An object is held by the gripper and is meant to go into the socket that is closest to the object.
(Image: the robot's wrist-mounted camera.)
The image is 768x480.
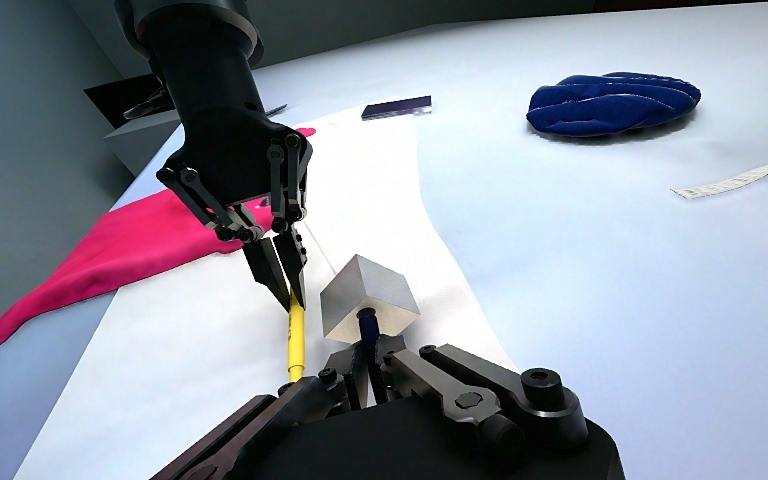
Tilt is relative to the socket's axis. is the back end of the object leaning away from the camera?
yes
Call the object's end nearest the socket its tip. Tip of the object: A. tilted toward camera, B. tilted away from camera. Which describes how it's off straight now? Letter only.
A
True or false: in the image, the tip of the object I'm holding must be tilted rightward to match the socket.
False
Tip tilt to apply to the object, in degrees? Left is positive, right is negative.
+3.1°
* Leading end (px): [367, 317]
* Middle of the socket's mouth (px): [366, 313]
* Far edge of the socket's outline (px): [367, 319]
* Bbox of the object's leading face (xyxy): [358, 314, 376, 320]
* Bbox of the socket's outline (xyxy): [356, 307, 375, 319]
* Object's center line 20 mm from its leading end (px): [373, 353]
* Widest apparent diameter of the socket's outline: 20 px
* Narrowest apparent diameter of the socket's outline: 12 px
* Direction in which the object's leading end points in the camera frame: [-0.21, -0.85, 0.49]
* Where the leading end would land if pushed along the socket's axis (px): [365, 312]
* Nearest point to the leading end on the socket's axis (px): [367, 319]
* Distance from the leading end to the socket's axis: 1.5 mm
